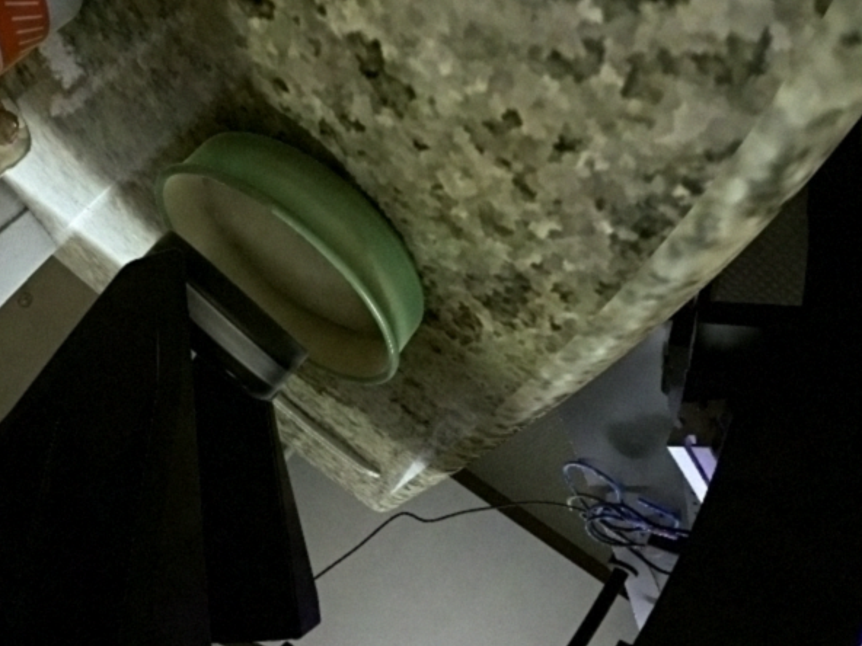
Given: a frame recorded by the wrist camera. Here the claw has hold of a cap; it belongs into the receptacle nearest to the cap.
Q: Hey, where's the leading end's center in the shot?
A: (239, 290)

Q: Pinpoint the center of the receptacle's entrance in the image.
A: (265, 286)

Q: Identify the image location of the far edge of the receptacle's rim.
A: (239, 313)

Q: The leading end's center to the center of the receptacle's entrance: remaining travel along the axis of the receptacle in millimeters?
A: 8.9 mm

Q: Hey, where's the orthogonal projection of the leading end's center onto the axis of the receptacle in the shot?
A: (242, 313)

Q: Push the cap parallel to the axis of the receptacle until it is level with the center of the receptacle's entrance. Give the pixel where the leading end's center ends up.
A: (265, 261)

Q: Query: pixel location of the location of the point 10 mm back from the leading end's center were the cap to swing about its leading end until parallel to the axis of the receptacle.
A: (209, 324)

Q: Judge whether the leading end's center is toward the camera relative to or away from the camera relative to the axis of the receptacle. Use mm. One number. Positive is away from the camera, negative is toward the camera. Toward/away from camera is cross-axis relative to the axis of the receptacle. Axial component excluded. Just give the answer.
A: -12.8

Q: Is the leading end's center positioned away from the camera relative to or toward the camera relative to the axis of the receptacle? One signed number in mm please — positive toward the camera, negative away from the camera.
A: +12.8

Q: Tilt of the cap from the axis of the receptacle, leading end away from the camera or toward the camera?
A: Toward

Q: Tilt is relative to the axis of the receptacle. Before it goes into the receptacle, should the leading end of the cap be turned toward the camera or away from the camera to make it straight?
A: away

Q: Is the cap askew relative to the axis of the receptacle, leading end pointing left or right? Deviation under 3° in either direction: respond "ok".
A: ok

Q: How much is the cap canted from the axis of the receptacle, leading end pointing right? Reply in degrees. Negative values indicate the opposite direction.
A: 0

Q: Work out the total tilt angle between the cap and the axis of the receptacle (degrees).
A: 16
